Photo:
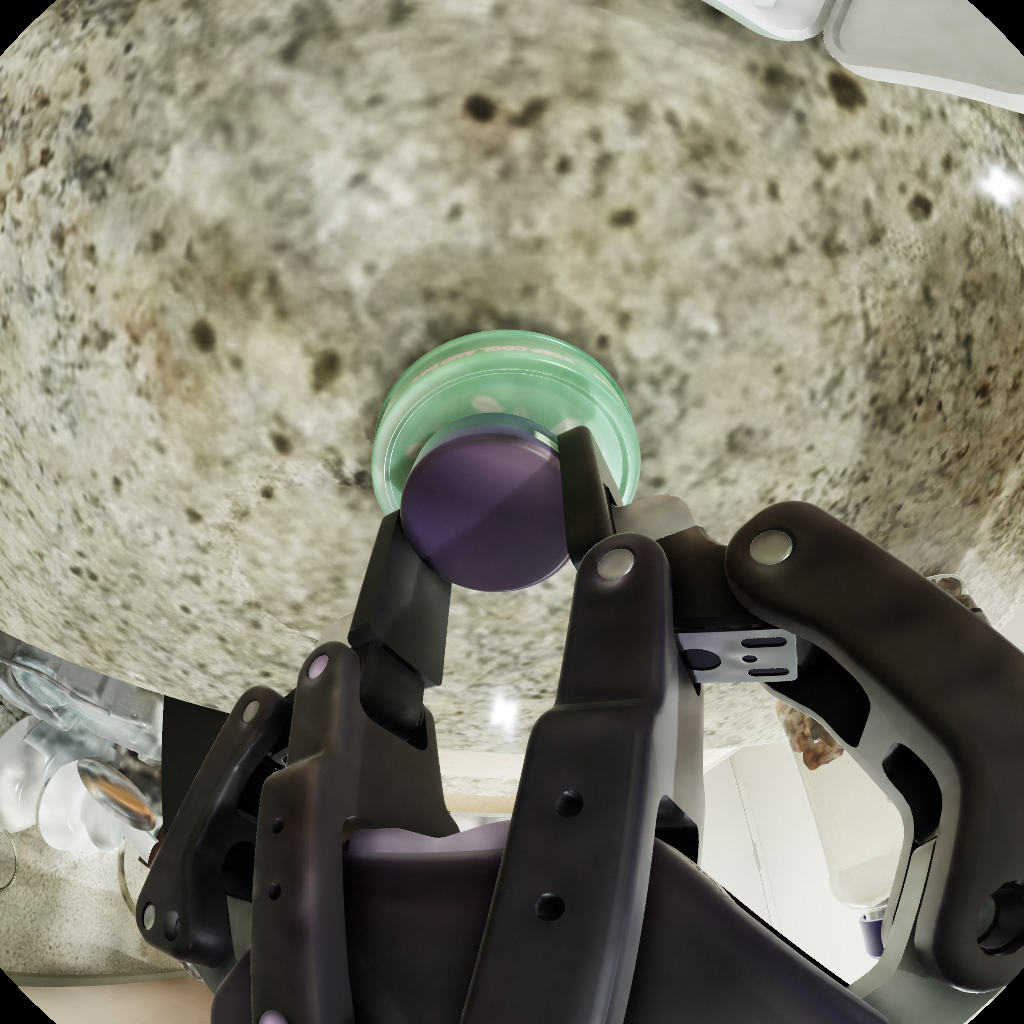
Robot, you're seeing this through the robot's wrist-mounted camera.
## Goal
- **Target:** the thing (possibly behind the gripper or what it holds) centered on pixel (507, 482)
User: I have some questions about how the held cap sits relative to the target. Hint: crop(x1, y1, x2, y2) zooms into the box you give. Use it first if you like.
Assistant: crop(210, 150, 690, 630)
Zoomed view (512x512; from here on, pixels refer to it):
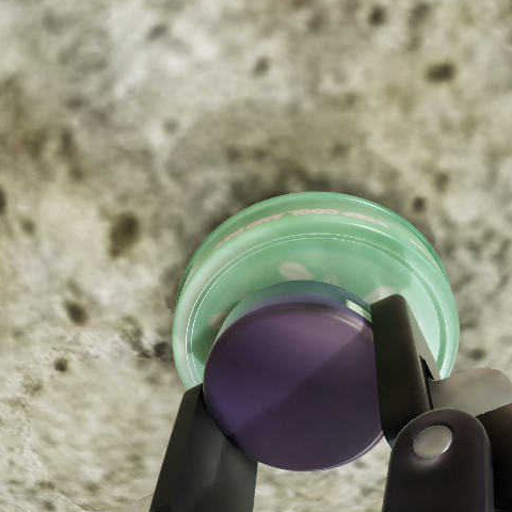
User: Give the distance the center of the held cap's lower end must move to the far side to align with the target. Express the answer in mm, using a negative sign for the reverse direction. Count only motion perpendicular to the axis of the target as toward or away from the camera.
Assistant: 2.7
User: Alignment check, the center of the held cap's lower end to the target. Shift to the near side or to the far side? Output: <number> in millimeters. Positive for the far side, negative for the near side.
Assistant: 2.7
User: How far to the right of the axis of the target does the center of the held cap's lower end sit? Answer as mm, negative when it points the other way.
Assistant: -2.8
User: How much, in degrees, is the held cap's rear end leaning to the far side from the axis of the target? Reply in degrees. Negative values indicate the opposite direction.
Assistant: -8.0
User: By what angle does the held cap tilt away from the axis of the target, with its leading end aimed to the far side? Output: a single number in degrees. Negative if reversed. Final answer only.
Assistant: 8.0
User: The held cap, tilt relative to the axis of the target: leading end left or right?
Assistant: Right
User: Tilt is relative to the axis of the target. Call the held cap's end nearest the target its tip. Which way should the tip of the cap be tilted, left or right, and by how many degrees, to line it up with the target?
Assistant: Left, 4.5 degrees
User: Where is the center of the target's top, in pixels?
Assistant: (316, 354)
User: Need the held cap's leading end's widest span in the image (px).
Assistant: 181
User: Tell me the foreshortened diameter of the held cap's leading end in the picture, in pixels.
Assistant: 157
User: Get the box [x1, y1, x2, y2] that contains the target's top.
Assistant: [170, 216, 460, 454]
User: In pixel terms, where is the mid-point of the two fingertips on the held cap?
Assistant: (306, 374)
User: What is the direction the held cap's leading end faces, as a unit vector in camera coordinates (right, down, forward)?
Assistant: [0.03, -0.53, 0.85]
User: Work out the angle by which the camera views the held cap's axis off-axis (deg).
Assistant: 29.6
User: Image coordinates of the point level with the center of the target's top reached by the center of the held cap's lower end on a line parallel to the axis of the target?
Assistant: (304, 345)
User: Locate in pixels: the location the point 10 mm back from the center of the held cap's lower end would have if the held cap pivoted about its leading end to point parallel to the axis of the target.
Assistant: (305, 394)
